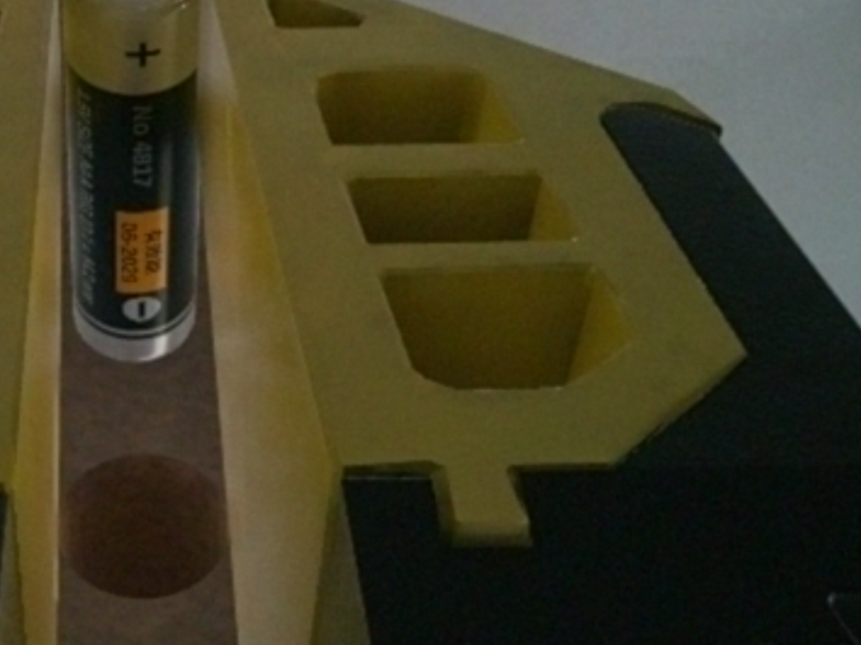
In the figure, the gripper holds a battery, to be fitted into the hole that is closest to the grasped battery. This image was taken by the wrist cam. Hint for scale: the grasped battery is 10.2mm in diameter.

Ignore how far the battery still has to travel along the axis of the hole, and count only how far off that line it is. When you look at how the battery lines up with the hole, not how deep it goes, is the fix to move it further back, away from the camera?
No
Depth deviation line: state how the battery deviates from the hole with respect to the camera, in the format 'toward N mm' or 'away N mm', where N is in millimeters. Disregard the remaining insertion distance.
away 3.2 mm
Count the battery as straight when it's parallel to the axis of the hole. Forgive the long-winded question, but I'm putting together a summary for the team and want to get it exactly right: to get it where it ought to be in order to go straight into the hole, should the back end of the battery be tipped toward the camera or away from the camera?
Away
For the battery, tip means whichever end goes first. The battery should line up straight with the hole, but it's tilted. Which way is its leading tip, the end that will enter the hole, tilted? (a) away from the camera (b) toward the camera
a
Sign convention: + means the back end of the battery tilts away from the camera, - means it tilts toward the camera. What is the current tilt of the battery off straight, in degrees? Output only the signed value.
-5
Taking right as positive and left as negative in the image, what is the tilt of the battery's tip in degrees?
-2°
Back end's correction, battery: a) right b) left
b
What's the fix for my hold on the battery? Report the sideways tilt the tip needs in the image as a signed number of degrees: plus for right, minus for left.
2°
